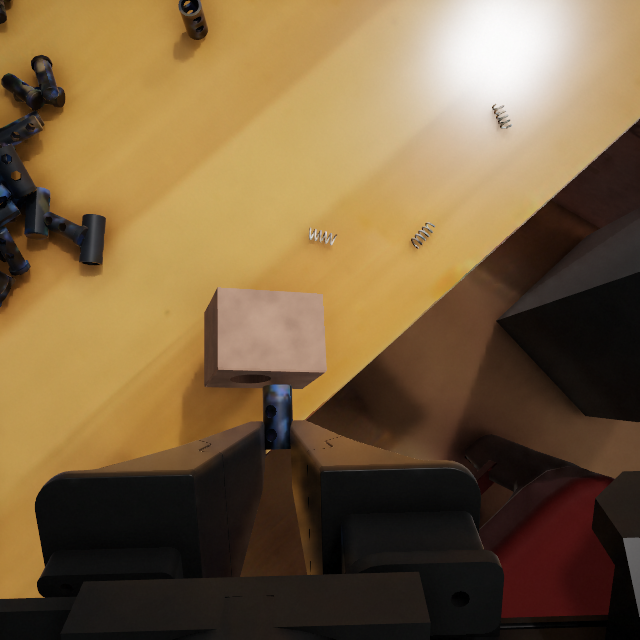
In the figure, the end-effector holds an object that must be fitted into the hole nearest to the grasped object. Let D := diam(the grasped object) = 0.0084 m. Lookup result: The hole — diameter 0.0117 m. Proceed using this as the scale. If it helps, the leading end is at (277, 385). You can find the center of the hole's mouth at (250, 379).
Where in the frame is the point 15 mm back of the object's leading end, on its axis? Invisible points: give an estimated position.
(278, 438)
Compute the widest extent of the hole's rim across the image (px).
41 px
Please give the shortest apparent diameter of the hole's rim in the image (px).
9 px
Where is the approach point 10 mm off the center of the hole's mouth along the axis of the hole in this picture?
(251, 413)
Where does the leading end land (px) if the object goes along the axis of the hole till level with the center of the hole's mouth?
(277, 377)
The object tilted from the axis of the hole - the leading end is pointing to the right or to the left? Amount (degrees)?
0 deg
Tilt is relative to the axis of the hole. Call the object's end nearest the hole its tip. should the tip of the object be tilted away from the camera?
yes
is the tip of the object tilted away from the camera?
no
